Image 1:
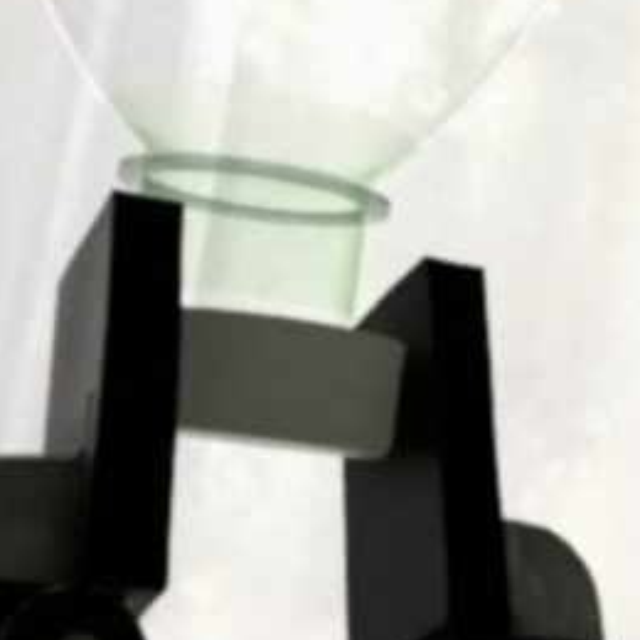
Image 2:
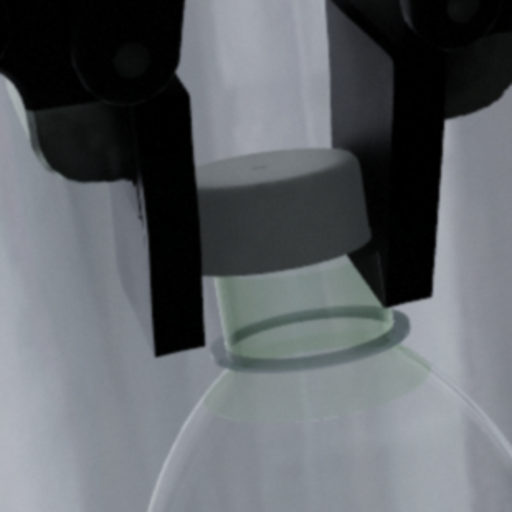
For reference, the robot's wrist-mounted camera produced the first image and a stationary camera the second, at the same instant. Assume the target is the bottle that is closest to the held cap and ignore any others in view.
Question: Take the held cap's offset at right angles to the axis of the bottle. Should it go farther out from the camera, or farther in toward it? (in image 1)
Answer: Farther in toward the camera, 0.7 mm.

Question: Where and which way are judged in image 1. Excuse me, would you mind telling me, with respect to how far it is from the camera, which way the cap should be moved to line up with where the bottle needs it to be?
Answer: Nearer the camera

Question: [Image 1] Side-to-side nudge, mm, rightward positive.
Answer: -3.6 mm

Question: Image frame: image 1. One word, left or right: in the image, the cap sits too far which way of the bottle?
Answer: right
